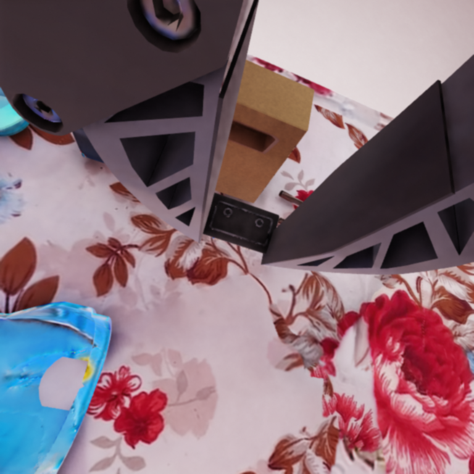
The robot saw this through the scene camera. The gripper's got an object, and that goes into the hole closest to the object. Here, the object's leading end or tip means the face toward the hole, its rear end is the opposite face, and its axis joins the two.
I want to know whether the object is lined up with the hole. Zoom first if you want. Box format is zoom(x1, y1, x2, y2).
zoom(190, 50, 380, 240)
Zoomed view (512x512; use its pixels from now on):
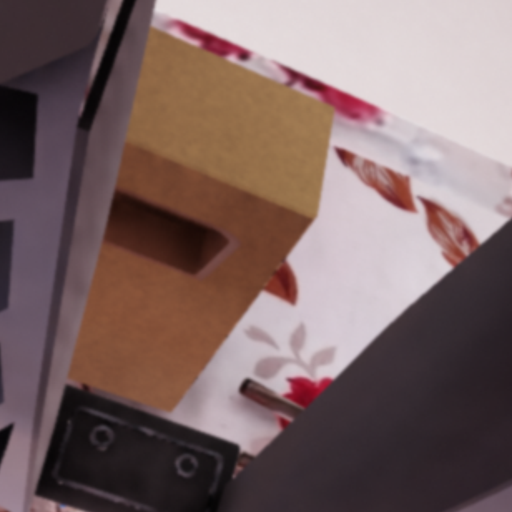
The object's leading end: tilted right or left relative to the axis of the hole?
Right
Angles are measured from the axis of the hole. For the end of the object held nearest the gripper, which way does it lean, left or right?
left
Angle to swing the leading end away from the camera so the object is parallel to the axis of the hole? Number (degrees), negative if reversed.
+15
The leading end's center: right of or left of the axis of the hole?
Right
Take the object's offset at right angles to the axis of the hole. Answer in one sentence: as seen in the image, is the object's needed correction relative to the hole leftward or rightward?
Its needed correction is leftward.
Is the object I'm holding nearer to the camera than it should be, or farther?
It's nearer than it should be.
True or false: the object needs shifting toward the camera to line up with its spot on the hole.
False
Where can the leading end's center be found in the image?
(146, 420)
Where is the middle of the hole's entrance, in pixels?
(143, 229)
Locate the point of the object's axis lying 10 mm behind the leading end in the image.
(126, 488)
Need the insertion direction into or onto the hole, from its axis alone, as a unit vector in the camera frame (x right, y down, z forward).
[0.22, -0.89, 0.40]
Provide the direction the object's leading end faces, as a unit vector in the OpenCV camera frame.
[0.28, -0.95, 0.15]
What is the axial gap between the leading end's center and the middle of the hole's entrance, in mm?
36 mm
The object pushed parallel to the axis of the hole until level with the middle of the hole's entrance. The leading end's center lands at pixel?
(193, 227)
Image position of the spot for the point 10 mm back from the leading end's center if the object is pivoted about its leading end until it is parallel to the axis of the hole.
(131, 483)
